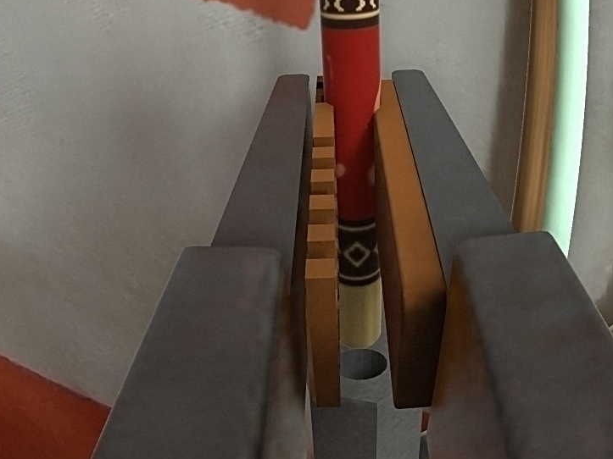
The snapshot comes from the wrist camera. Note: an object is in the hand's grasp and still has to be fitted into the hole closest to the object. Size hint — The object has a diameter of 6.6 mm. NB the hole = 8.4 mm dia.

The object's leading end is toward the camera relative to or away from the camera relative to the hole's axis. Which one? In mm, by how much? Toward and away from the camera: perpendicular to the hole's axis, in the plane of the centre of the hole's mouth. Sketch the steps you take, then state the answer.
Leading end at (357, 335), hole at (360, 363)
Gap along the axis ≈ 7.8 mm
Pushed straight in, it lands at (358, 375)
Its miss has a component of 12.2 px toward the camera
Scale that way ≈ 3.81 px/mm
Offset = 12.2 / 3.81 = 3.2 mm
Final answer: Toward, 3.2 mm
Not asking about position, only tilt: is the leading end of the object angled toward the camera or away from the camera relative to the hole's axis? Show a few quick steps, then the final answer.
If it were straight, the object would be seen about 55° from end-on
It's seen about 45° from end-on
Its rear end leans 55 - 45 = 10° toward the camera, so its leading end points away from the camera
Final answer: Away
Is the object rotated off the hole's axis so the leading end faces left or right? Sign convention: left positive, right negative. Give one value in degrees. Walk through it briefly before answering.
Leading end at (357, 335)
30 mm back along its center line: (354, 156)
If it were straight, that would be at (353, 140)
The difference has a component of 0.5 px right
At about 8.1 px/mm, that's 0.5 / 8.1 = 0.1 mm
Its rear end leans asin(0.1 / 30) = 0° that way
Final answer: 0
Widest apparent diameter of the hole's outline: 54 px
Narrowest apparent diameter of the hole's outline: 31 px
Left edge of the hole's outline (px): (333, 364)
